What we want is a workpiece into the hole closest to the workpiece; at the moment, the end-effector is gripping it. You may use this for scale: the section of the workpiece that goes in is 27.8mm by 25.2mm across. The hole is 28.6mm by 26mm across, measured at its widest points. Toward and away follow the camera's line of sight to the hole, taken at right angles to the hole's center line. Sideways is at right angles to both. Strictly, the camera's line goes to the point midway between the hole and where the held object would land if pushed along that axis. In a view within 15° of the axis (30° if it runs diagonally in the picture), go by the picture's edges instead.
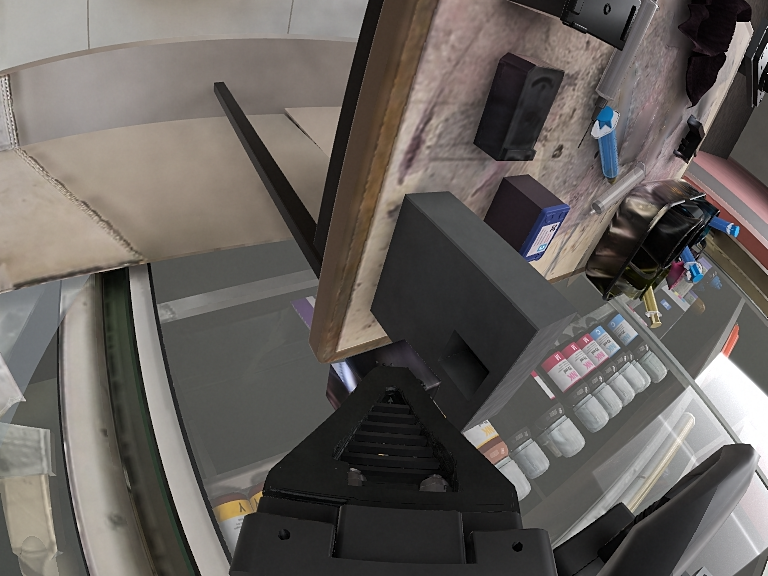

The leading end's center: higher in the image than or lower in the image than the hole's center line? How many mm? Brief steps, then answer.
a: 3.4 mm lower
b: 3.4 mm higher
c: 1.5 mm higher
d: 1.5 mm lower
Leading end at [415, 377], hole at [461, 366]
Gap along the axis ≈ 29.7 mm
Pushed straight in, it lands at [463, 358]
Its miss has a component of 6.8 px toward the top of the picture
Scale that way ≈ 1.99 px/mm
Offset = 6.8 / 1.99 = 3.4 mm
Final answer: b
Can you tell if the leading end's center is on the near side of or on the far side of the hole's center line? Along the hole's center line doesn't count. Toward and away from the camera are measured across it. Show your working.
Leading end at [415, 377], hole at [461, 366]
Gap along the axis ≈ 29.7 mm
Pushed straight in, it lands at [463, 358]
Its miss has a component of 4.2 px to the near side
Scale that way ≈ 1.25 px/mm
Offset = 4.2 / 1.25 = 3.4 mm
Final answer: near side
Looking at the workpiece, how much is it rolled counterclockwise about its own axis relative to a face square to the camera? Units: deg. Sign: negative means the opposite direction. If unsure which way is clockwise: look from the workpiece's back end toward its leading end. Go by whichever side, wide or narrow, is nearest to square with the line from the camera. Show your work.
Across its leading end, its midline runs from [398, 356] to [434, 399]
Square to the camera, that would run from [404, 349] to [427, 405]
So it's rolled about 30° counterclockwise
Final answer: 30
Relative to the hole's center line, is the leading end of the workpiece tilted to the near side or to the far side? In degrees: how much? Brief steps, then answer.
Leading end at [415, 377]
10 mm back along its center line: [398, 384]
If it were straight, that would be at [397, 384]
The difference has a component of 0.3 px to the near side
At about 1.1 px/mm, that's 0.3 / 1.1 = 0.3 mm
Its back end leans asin(0.3 / 10) = 2° that way, so its leading end points to the far side
Final answer: 2° to the far side
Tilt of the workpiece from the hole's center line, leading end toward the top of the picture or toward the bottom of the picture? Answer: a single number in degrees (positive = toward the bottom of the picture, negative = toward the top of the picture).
-1
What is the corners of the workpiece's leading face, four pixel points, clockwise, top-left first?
[404, 338], [442, 381], [426, 415], [393, 373]
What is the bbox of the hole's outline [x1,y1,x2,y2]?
[437, 329, 489, 401]
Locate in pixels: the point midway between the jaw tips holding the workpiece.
[388, 390]
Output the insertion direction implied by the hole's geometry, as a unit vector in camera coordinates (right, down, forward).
[0.83, -0.19, 0.52]
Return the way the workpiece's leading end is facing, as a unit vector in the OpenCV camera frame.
[0.82, -0.19, 0.54]
